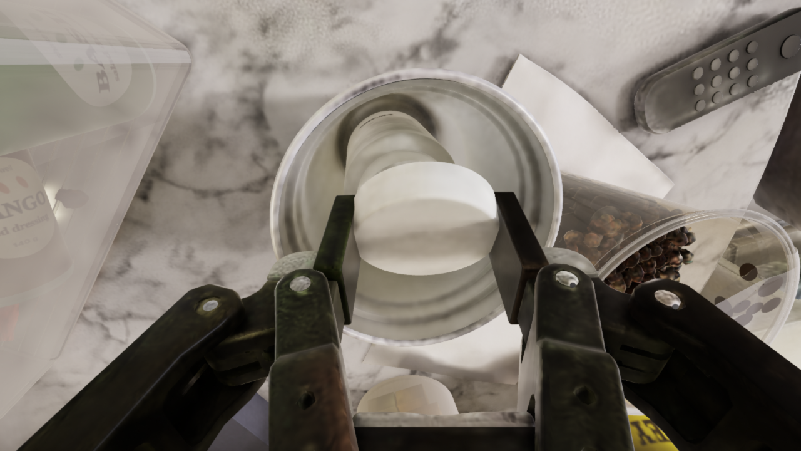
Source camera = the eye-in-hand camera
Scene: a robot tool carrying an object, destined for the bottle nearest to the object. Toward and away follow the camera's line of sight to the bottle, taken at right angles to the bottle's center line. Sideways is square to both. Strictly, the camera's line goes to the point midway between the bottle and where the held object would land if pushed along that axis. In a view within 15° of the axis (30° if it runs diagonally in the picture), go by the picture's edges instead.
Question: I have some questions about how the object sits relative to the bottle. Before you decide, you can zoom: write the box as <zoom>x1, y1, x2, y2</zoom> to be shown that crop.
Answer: <zoom>290, 20, 570, 300</zoom>
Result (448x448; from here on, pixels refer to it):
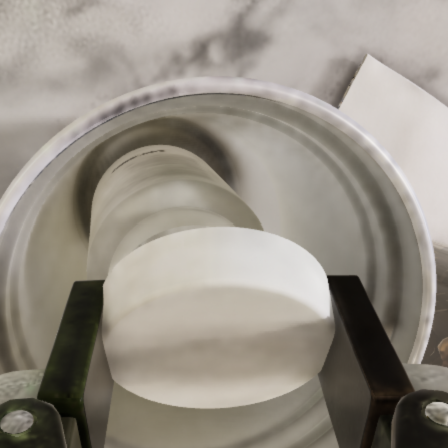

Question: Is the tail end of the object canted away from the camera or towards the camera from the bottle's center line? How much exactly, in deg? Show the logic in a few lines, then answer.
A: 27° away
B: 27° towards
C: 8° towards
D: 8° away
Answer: Leading end at x=213, y=303
10 mm back along its center line: x=216, y=344
If it were straight, that would be at x=222, y=323
The difference has a component of 20.8 px away from the camera
At about 4.55 px/mm, that's 20.8 / 4.55 = 4.6 mm
Its tail end leans asin(4.6 / 10) = 27° that way, so its leading end points towards the camera
So: A

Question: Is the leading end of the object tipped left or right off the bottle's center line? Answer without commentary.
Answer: right

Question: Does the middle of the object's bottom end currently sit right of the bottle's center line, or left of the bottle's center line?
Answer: right

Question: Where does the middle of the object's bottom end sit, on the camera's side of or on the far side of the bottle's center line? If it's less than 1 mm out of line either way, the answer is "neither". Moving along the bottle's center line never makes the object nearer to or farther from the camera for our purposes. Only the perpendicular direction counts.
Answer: camera's side

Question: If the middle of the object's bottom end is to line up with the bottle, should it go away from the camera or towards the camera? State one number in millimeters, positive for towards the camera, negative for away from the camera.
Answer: -7.4
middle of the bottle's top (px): x=191, y=306
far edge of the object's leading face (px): x=246, y=357
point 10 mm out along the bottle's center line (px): x=197, y=323
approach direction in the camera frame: [-0.11, -0.41, 0.90]
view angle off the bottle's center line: 24°
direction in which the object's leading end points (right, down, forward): [-0.02, -0.83, 0.56]
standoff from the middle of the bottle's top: 19.6 mm
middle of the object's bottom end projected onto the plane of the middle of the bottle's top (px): x=199, y=272
